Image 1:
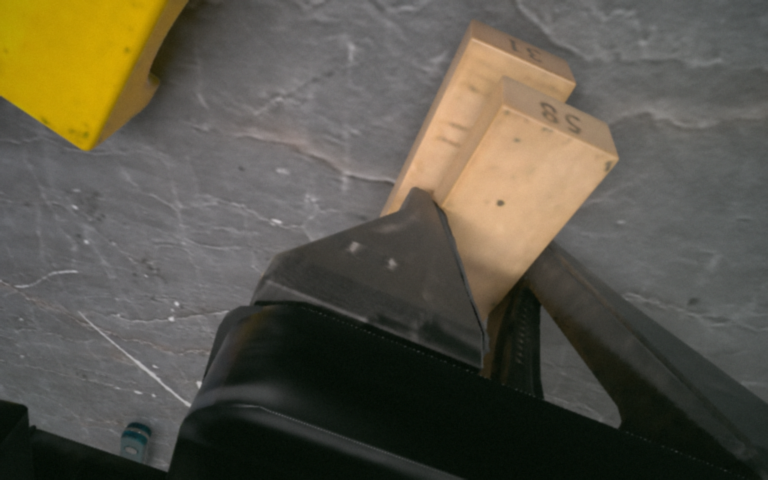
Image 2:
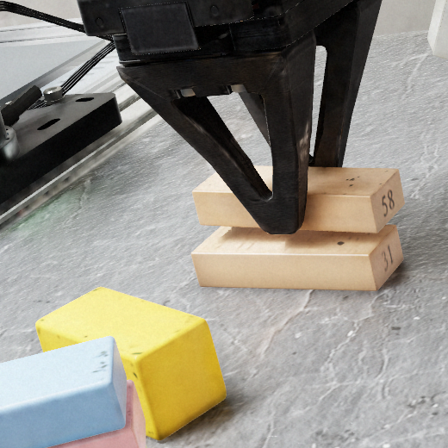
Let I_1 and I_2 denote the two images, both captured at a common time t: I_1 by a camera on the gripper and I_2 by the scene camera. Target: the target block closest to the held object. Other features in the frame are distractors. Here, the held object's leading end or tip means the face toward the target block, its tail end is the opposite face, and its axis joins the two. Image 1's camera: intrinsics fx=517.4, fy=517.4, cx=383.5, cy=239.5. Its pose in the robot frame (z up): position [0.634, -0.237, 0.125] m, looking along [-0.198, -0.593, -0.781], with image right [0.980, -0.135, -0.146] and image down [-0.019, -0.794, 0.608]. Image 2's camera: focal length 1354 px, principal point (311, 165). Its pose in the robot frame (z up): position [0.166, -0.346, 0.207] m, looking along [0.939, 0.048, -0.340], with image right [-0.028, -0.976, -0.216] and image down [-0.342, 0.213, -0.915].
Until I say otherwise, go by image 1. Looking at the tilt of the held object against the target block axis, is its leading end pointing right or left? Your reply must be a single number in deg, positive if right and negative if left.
+1

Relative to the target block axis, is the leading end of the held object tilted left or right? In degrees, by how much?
Right, 1 degree

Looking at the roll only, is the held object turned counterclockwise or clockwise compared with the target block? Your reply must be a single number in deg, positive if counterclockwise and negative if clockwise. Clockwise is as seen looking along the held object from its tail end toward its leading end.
-1

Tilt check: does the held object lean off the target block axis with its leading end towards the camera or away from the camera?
Towards

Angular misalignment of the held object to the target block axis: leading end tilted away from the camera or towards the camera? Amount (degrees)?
Towards, 2 degrees

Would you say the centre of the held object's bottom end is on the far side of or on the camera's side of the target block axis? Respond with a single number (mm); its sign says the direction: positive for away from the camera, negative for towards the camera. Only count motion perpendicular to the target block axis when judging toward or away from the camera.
+4.5
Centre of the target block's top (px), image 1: (448, 197)
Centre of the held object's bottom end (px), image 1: (468, 227)
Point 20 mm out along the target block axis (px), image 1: (444, 246)
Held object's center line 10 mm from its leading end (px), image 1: (467, 254)
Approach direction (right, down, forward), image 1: [0.15, -0.61, 0.78]
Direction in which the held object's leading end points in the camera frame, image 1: [0.16, -0.63, 0.76]
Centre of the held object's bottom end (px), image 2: (300, 215)
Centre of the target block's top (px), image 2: (291, 238)
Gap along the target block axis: 6.3 mm
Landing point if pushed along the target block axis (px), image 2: (304, 230)
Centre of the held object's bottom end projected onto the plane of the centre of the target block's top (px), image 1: (469, 213)
